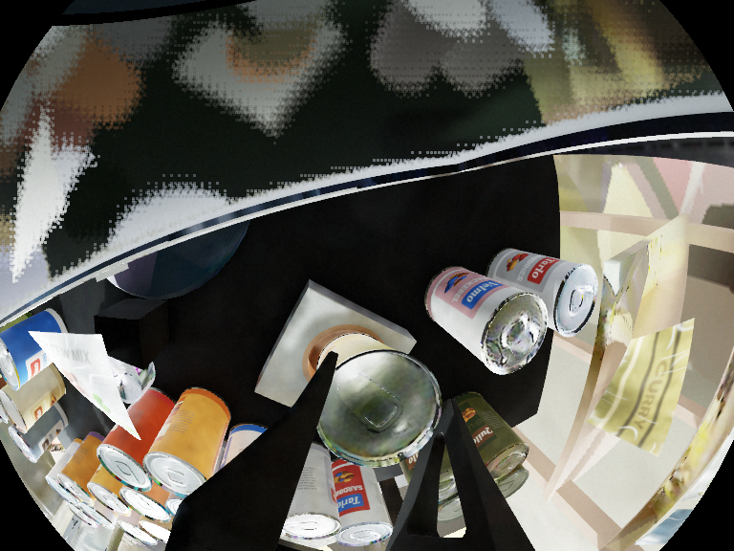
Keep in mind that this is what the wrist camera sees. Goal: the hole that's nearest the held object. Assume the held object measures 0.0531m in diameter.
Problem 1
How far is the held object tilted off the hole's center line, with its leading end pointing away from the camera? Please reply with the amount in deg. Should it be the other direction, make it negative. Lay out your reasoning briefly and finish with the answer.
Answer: If it were straight, the held object would be seen about 32° from end-on
It's seen about 14° from end-on
Its rear end leans 32 - 14 = 18° nearer to the camera, so its leading end points further from the camera
=> +18
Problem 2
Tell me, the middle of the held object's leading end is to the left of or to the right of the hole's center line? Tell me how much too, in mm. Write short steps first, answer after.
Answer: Leading end at (354, 369), hole at (346, 364)
Gap along the axis ≈ 10.2 mm
Pushed straight in, it lands at (352, 362)
Its miss has a component of 6.5 px to the right
Scale that way ≈ 1.35 px/mm
Offset = 6.5 / 1.35 = 4.8 mm
=> right, 4.8 mm
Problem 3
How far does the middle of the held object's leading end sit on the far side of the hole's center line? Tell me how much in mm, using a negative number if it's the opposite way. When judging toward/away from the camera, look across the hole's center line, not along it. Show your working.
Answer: Leading end at (354, 369), hole at (346, 364)
Gap along the axis ≈ 10.2 mm
Pushed straight in, it lands at (352, 362)
Its miss has a component of 0.4 px nearer to the camera
Scale that way ≈ 1.15 px/mm
Offset = 0.4 / 1.15 = 0.3 mm
=> -0.3
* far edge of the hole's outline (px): (354, 393)
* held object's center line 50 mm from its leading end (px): (365, 388)
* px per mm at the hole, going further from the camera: 1.1
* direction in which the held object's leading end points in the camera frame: [-0.17, 0.13, 0.98]
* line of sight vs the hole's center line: 31°
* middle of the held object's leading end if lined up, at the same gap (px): (347, 371)
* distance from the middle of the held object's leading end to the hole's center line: 4.8 mm
